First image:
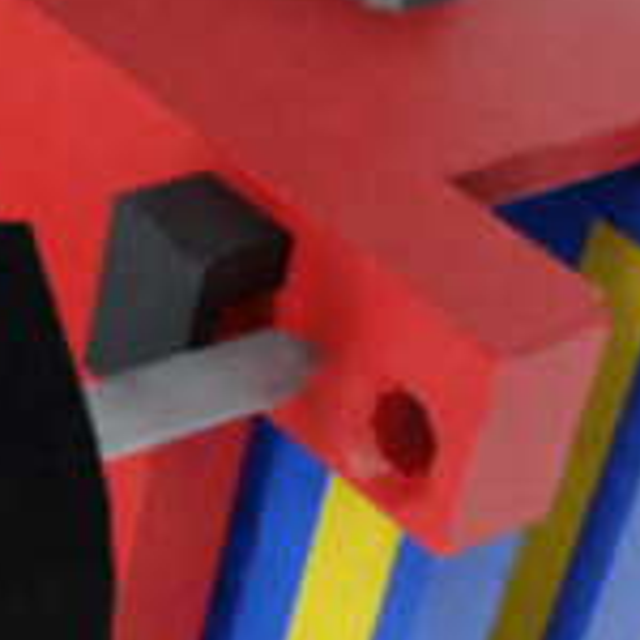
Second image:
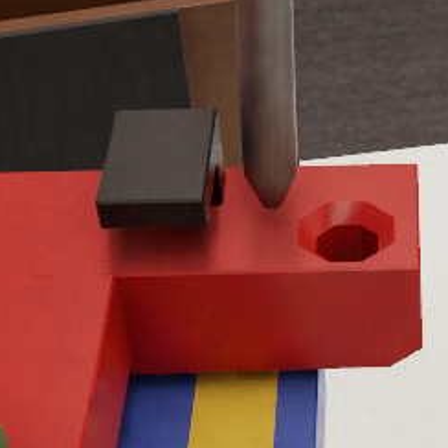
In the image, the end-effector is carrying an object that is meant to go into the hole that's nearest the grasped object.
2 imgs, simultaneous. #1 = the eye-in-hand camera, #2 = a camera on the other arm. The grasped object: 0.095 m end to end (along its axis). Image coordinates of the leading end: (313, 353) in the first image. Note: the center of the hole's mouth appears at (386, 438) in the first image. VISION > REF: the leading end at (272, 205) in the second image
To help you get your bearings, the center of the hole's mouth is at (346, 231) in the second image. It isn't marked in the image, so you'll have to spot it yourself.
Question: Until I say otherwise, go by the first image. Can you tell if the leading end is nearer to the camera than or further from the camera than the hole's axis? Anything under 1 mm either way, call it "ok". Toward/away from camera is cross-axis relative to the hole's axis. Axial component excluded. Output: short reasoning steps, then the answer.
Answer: The first image: leading end at (313, 353), hole at (386, 438)
The second image: leading end at (272, 205), hole at (346, 231)
Let g be the gap along the axis, d the offset away from the first image's camera, and s the offset downward in the first image
s ≈ -8.7 mm
In the first image it looks 3.3 mm out along the axis: 0.75 g + 0.66 d + 0.02 s = 3.3
In the second image it looks 3.6 mm out along the axis: 0.78 g - 0.42 d - 0.46 s = 3.6
Solving: g = 1.4 mm, d = 3.6 mm
Final answer: further
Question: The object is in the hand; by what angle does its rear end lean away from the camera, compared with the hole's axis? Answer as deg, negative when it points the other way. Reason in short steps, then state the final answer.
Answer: If it were straight, the object would be seen about 50° from end-on
It's seen about 46° from end-on
Its rear end leans 50 - 46 = 4° nearer to the camera, so its leading end points further from the camera
Final answer: -4
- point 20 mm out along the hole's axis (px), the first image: (205, 504)
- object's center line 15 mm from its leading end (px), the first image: (185, 394)
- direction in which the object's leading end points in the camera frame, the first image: [0.75, -0.25, 0.62]
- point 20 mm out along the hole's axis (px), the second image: (336, 88)
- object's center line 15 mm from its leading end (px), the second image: (267, 96)
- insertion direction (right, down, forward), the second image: [-0.01, 0.74, 0.67]
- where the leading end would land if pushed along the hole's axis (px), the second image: (273, 214)
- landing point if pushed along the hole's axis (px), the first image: (325, 349)
